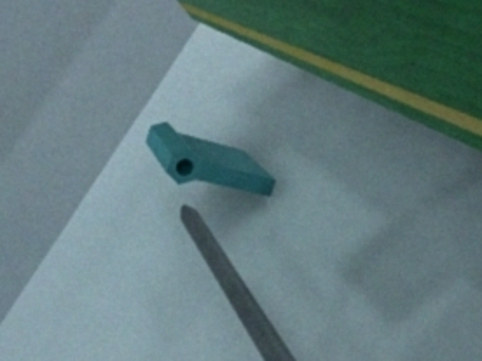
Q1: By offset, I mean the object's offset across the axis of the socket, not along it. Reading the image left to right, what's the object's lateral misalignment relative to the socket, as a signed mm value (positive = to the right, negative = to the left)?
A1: -8.7 mm

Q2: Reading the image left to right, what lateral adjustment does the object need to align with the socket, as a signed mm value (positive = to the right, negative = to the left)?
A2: +8.7 mm

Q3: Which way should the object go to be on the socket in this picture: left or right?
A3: right

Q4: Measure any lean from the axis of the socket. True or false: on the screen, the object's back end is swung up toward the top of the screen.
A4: False

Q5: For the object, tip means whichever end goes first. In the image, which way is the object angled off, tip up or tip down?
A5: Tip up

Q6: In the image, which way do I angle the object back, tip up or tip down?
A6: Tip down

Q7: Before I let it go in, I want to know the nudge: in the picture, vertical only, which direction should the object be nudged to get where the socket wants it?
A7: Up
